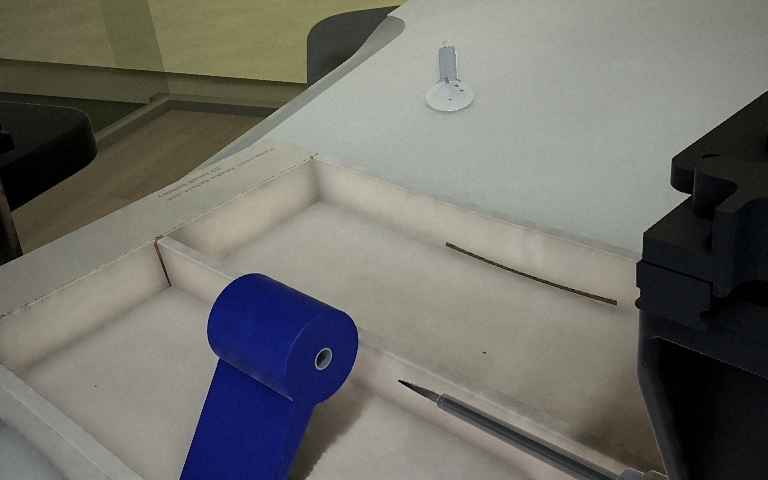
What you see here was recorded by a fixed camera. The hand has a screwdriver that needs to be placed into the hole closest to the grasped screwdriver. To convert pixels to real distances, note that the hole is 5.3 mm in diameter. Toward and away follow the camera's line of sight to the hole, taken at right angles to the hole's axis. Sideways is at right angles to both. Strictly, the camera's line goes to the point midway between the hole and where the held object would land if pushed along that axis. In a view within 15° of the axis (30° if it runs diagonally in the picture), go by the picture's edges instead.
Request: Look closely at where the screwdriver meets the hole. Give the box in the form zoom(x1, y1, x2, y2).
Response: zoom(230, 220, 490, 480)
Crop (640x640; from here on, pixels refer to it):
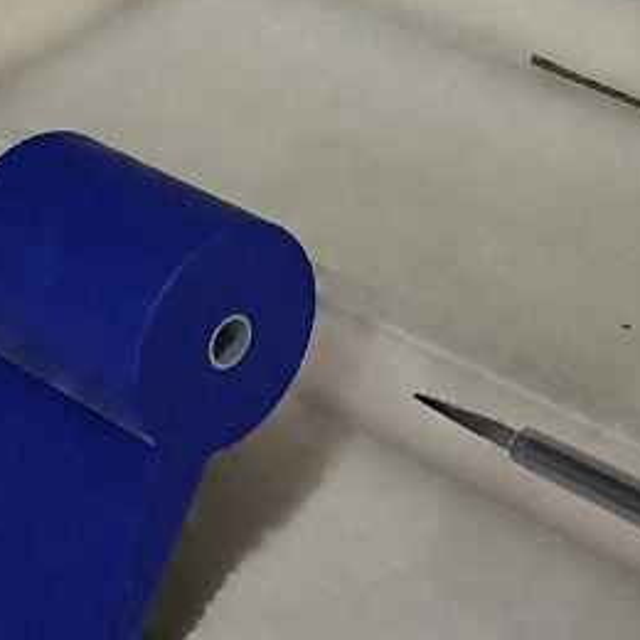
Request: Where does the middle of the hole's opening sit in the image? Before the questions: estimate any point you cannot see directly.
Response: x=230, y=341
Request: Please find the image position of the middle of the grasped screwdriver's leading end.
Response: x=422, y=395
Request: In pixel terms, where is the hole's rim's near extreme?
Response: x=216, y=334
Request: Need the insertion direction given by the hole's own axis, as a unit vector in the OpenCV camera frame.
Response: [-0.73, -0.28, 0.62]
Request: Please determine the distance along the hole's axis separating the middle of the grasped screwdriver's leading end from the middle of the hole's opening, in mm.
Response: 20.0 mm
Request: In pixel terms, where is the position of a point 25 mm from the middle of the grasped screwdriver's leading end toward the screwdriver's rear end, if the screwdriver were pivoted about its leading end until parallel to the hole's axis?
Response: x=606, y=490
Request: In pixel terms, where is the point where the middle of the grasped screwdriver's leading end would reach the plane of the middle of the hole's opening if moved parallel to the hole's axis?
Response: x=292, y=329
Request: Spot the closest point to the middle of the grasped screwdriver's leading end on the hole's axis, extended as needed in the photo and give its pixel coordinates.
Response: x=361, y=411
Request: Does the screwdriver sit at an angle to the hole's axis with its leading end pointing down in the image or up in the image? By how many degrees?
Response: down, 1°
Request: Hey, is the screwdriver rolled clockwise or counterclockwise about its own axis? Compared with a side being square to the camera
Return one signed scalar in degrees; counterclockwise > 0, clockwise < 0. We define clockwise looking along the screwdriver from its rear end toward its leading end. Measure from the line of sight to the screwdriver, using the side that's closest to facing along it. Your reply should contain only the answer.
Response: +11
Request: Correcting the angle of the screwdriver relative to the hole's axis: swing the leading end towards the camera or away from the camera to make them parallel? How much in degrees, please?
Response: towards, 4°
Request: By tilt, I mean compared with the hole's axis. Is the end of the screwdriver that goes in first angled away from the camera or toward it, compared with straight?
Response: away
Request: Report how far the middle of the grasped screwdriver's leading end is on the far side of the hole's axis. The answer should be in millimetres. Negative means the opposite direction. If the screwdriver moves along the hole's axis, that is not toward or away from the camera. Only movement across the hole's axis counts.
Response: +9.0
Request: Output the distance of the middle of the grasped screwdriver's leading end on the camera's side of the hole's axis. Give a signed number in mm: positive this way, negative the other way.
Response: -9.0
